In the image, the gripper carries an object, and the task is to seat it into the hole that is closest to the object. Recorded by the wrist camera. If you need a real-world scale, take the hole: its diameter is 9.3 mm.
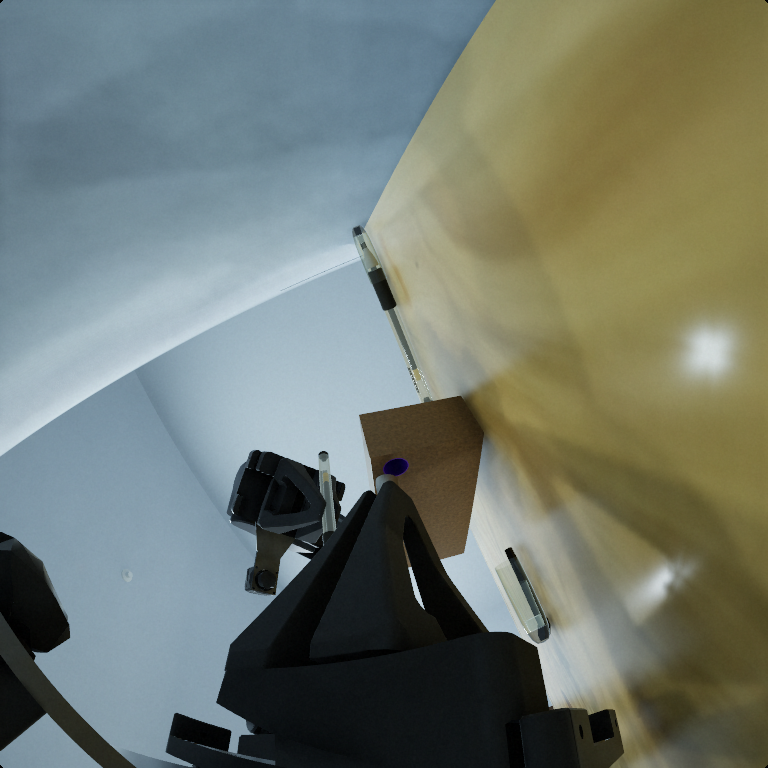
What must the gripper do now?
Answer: Tilt the object's tail end 11.1° right and 4.0° to the near side, pivoting on its leading end. Shift the object 4.8 mm right and 4.0 mm to the near side. Then guide it straight in.
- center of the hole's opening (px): [395, 467]
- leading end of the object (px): [386, 480]
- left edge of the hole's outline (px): [384, 471]
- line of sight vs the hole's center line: 48.0°
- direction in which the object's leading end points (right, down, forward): [-0.03, -0.64, 0.77]
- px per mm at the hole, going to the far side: 1.7
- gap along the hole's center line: 1.7 mm
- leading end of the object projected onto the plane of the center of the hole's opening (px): [386, 477]
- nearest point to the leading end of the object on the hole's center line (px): [396, 470]
